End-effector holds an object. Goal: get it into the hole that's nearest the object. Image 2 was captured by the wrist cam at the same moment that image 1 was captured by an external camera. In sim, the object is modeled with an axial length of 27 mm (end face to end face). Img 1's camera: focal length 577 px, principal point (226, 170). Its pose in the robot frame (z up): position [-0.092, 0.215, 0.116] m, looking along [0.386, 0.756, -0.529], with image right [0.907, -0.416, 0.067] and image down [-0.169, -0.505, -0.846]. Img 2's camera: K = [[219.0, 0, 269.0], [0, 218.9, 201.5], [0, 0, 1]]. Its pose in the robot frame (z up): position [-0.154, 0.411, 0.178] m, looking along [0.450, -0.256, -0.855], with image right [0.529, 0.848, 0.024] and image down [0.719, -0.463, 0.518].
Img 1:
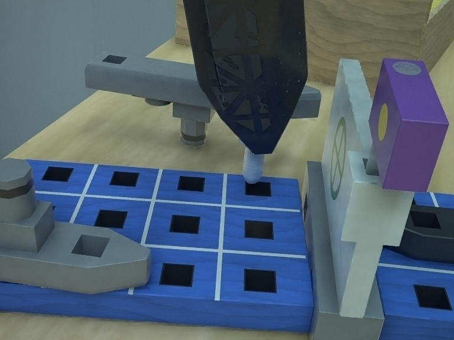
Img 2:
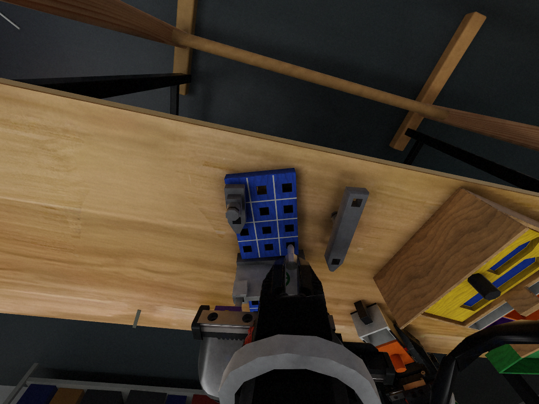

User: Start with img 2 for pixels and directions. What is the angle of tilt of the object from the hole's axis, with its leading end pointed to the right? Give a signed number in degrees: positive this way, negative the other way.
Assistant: 4.2

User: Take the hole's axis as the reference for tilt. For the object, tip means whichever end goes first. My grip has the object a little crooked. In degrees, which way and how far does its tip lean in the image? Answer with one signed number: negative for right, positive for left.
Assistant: -4.2°

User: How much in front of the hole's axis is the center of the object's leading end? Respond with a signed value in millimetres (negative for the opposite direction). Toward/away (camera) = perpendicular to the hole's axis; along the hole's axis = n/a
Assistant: 2.5

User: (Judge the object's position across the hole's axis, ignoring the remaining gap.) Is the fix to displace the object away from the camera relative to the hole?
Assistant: Yes
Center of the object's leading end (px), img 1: (251, 180)
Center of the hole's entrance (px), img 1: (258, 188)
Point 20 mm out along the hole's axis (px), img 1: (264, 135)
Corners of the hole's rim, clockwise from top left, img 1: (246, 181), (269, 182), (270, 196), (246, 194)
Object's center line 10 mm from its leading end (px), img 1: (254, 155)
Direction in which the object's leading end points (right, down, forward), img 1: [-0.08, 0.81, 0.59]
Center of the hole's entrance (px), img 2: (290, 245)
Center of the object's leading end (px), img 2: (290, 245)
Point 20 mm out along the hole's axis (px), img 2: (292, 259)
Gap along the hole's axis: 3.0 mm
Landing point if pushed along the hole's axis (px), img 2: (290, 243)
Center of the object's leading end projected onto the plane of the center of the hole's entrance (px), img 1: (250, 188)

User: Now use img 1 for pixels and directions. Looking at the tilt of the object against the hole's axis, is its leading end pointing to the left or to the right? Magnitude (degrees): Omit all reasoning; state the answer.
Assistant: 0.9 deg left
